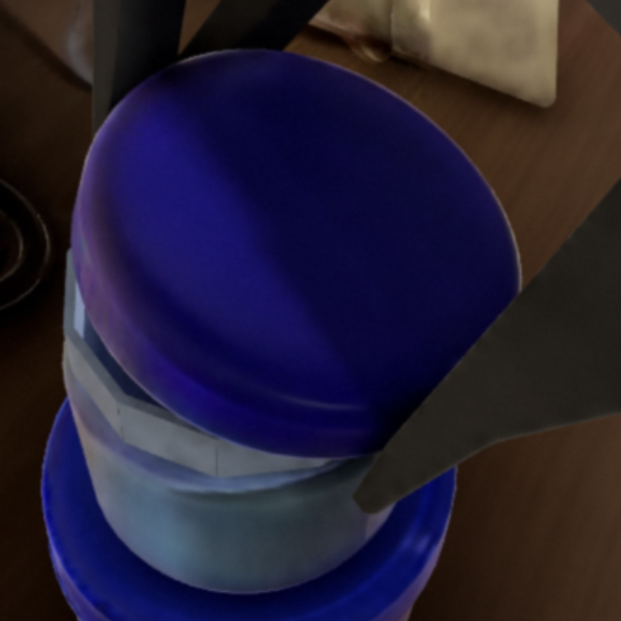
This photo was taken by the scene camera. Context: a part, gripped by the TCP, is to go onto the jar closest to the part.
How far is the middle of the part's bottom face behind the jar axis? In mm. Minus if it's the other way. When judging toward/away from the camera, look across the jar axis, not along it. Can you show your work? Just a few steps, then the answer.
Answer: Bottom at (296, 269), jar at (256, 278)
Gap along the axis ≈ 8.4 mm
Pushed straight on, it lands at (294, 306)
Its miss has a component of 27.6 px toward the viewer
Scale that way ≈ 5.42 px/mm
Offset = 27.6 / 5.42 = 5.1 mm
Answer: -5.1

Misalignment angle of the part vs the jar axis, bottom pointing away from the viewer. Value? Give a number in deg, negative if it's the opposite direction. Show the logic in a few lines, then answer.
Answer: Bottom at (296, 269)
10 mm back along its center line: (318, 226)
If it were straight, that would be at (299, 220)
The difference has a component of 3.5 px toward the viewer
At about 5.66 px/mm, that's 3.5 / 5.66 = 0.6 mm
Its back end leans asin(0.6 / 10) = 3° that way, so its bottom points away from the viewer
Answer: 3

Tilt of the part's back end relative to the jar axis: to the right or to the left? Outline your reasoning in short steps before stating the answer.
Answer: Bottom at (296, 269)
10 mm back along its center line: (318, 226)
If it were straight, that would be at (299, 220)
The difference has a component of 19.1 px to the right
At about 7.73 px/mm, that's 19.1 / 7.73 = 2.5 mm
Its back end leans asin(2.5 / 10) = 14° that way, so its bottom points to the left
Answer: Right
